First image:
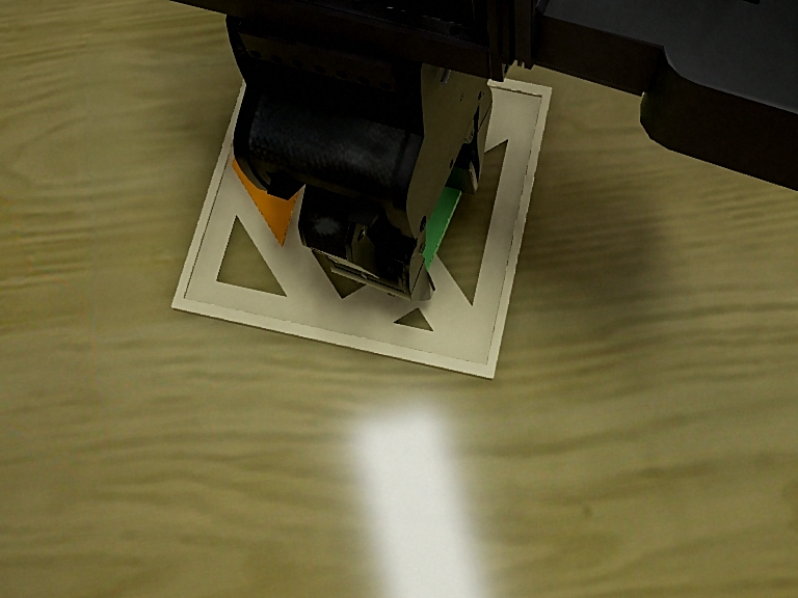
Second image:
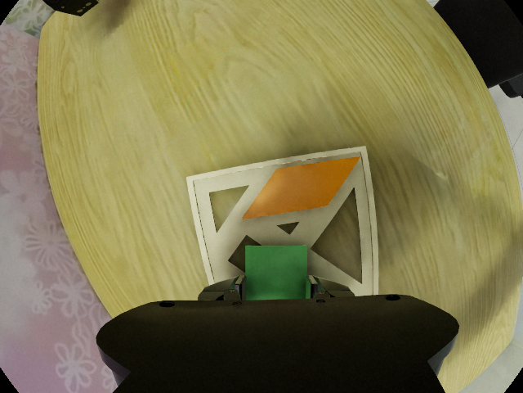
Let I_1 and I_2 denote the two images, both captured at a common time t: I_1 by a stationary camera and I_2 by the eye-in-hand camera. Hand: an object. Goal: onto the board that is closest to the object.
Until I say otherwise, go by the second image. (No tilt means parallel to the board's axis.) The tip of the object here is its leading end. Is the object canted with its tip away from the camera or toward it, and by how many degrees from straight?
Tip away from the camera, 11°
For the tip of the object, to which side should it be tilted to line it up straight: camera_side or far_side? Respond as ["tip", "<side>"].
["tip", "camera_side"]
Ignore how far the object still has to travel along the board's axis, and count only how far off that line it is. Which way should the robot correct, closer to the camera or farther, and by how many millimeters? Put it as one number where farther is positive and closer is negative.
-14.6 mm
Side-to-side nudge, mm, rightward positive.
11.9 mm
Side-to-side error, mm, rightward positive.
-11.9 mm
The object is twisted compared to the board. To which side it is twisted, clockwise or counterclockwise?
Clockwise
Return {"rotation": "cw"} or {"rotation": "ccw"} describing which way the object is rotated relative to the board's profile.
{"rotation": "cw"}
